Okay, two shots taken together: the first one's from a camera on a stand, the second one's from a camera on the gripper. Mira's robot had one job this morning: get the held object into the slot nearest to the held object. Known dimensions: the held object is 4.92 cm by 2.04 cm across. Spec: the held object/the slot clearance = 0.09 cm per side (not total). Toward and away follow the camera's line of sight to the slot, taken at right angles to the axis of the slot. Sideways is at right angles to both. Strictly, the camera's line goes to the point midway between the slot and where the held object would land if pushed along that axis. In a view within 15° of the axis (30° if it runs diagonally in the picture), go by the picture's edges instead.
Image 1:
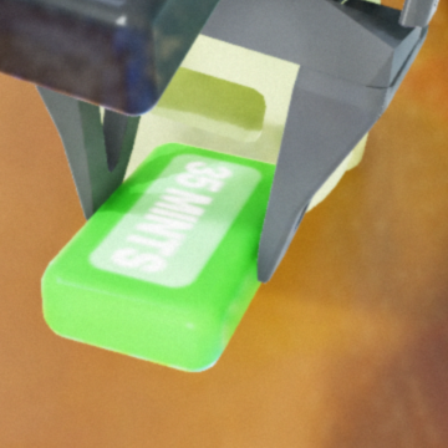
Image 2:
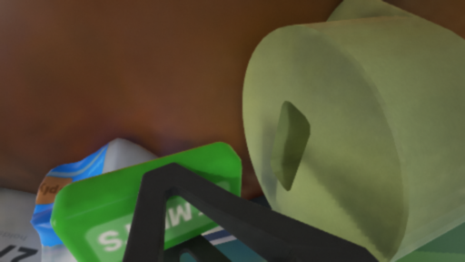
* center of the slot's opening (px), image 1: [192, 98]
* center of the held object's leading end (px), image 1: [231, 175]
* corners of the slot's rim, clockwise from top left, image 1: [124, 49], [268, 93], [258, 146], [120, 104]
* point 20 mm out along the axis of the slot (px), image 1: [170, 129]
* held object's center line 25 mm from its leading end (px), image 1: [202, 215]
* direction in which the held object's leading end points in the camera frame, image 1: [0.30, -0.46, 0.84]
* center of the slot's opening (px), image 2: [286, 149]
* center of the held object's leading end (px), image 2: [235, 179]
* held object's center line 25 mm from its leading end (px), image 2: [193, 194]
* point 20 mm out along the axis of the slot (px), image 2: [250, 160]
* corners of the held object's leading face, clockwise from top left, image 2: [229, 141], [245, 160], [241, 214], [229, 193]
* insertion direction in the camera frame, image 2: [0.93, -0.23, 0.29]
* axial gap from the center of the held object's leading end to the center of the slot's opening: 24.0 mm
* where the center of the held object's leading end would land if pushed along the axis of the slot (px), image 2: [272, 167]
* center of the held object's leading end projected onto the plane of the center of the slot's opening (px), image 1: [253, 136]

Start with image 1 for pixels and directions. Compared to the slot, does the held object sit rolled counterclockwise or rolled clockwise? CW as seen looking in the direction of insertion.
counterclockwise

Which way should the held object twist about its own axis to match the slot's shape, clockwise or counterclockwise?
clockwise

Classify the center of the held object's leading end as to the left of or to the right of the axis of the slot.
right

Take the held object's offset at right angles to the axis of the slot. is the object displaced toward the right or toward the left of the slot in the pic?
toward the right

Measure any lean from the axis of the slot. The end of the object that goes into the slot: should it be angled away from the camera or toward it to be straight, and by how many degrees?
Toward the camera, 3°

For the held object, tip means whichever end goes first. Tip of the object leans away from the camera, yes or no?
Yes

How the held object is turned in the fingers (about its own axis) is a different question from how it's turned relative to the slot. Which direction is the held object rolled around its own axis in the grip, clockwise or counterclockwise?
counterclockwise

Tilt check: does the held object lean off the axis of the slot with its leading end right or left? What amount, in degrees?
right, 4°

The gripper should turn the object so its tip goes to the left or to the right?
So the tip goes to the left.
